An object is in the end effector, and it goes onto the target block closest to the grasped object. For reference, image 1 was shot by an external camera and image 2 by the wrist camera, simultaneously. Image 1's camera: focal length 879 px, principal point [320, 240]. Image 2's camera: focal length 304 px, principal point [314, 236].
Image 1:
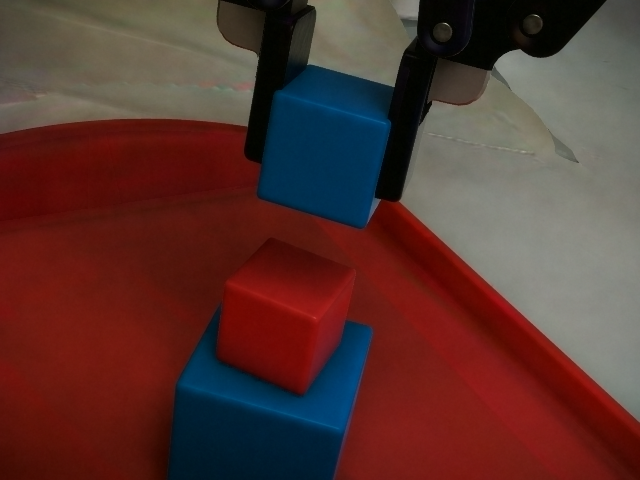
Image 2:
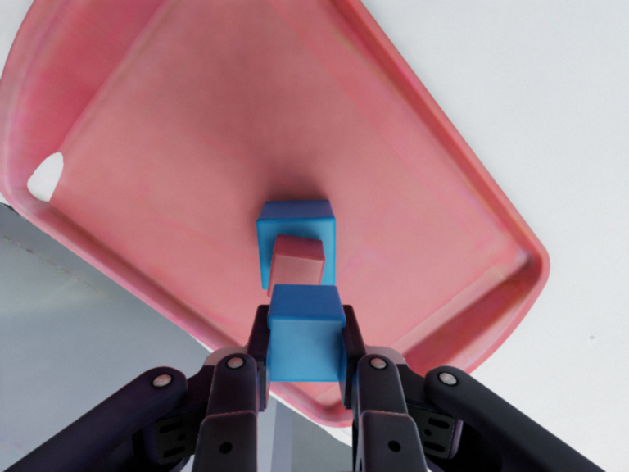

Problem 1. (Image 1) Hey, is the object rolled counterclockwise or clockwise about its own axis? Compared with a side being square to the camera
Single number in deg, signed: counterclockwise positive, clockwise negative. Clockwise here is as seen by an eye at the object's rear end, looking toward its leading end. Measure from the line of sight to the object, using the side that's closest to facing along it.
-11

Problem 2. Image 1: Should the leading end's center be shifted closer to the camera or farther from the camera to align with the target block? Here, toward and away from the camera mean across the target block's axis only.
farther

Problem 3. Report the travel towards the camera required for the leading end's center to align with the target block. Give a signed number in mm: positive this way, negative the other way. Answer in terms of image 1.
-2.4

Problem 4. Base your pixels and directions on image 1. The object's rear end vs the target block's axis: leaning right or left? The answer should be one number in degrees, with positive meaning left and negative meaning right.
-1

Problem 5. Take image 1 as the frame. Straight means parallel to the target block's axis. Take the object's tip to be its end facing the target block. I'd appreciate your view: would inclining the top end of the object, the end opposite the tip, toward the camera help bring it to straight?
Yes

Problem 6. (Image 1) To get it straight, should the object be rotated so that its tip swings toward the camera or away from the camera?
Away from the camera

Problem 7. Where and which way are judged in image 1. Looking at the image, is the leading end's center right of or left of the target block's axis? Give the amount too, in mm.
4.4 mm right

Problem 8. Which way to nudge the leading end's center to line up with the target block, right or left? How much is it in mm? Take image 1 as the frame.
4.4 mm left

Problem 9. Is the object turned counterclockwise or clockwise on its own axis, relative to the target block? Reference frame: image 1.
counterclockwise
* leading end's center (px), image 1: [323, 194]
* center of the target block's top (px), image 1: [292, 274]
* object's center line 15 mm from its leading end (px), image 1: [334, 142]
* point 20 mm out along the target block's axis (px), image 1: [303, 215]
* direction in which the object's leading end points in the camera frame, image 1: [-0.19, 0.87, 0.46]
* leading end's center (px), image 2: [304, 312]
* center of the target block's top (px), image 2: [295, 279]
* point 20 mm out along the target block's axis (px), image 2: [294, 298]
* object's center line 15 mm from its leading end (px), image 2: [304, 330]
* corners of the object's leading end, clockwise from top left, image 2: [273, 282], [337, 284], [333, 339], [272, 338]
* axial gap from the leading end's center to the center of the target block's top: 28.9 mm
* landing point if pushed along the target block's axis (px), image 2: [304, 281]
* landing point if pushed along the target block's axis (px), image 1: [307, 282]
